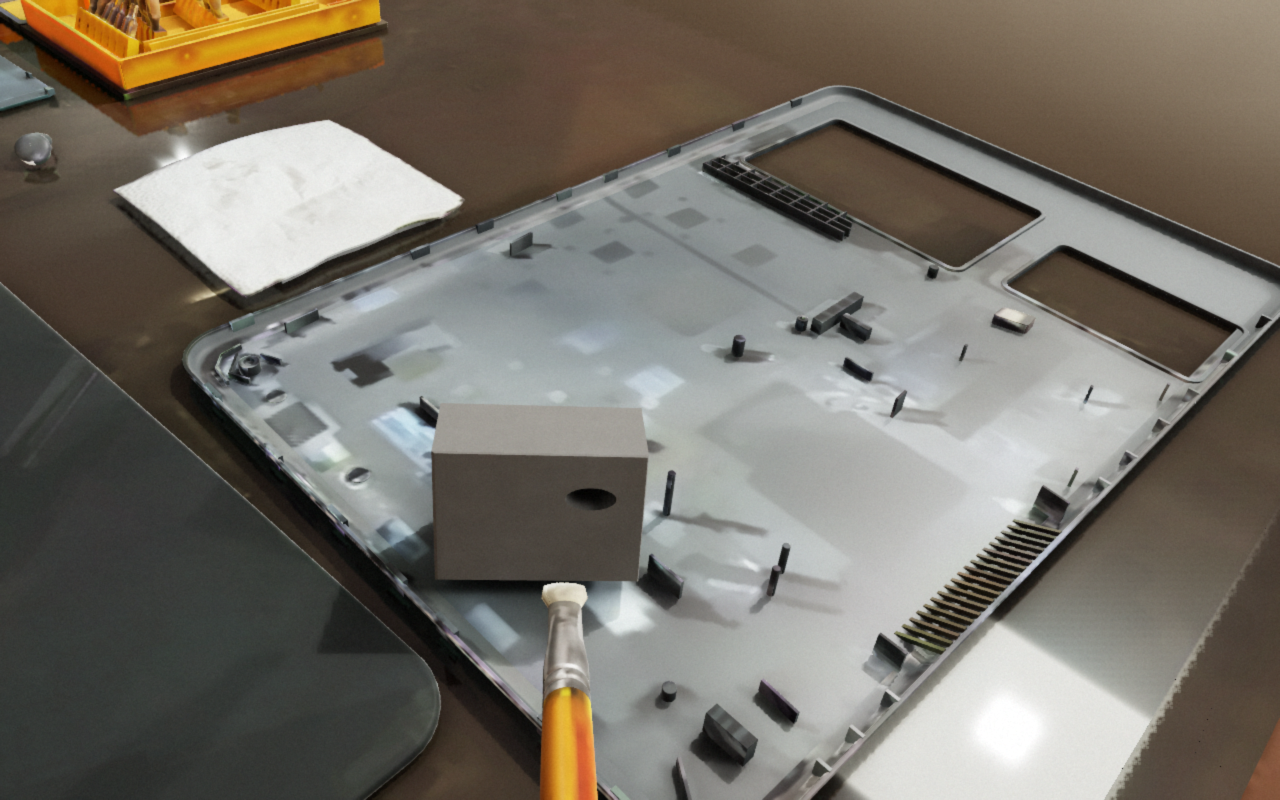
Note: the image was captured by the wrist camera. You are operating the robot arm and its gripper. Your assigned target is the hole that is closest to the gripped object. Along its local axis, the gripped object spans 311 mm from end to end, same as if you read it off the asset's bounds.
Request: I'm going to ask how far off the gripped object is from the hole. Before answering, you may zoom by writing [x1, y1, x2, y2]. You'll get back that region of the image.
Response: [420, 450, 770, 800]
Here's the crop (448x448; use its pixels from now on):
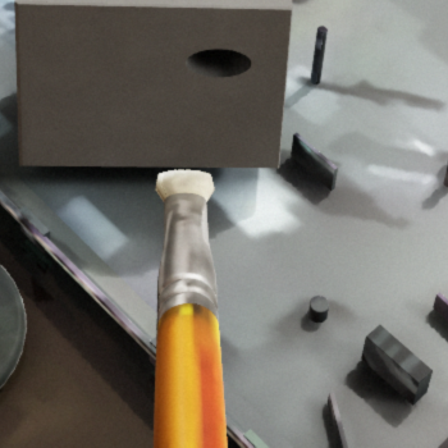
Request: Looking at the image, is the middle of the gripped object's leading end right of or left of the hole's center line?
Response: Left
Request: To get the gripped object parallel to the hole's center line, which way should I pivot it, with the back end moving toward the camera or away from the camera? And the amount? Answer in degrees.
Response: Away, 8 degrees
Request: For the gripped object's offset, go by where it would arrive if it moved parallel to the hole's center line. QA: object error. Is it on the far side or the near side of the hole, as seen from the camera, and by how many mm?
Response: Near side, 5.1 mm
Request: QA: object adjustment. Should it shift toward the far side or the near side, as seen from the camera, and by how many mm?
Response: Far side, 5.1 mm
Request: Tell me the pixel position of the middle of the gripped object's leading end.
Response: [184, 171]
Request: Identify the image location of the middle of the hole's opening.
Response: [218, 63]
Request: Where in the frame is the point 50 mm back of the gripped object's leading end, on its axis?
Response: [188, 355]
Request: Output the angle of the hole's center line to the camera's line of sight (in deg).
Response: 34 degrees
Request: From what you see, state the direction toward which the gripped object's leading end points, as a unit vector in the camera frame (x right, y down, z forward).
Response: [-0.08, -0.34, 0.94]
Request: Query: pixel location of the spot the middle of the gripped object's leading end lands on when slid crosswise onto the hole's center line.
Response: [226, 192]
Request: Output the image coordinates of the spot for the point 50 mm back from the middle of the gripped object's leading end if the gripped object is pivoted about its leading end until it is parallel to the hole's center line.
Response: [188, 397]
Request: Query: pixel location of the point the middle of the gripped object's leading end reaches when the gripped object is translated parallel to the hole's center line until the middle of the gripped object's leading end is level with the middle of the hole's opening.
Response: [182, 43]
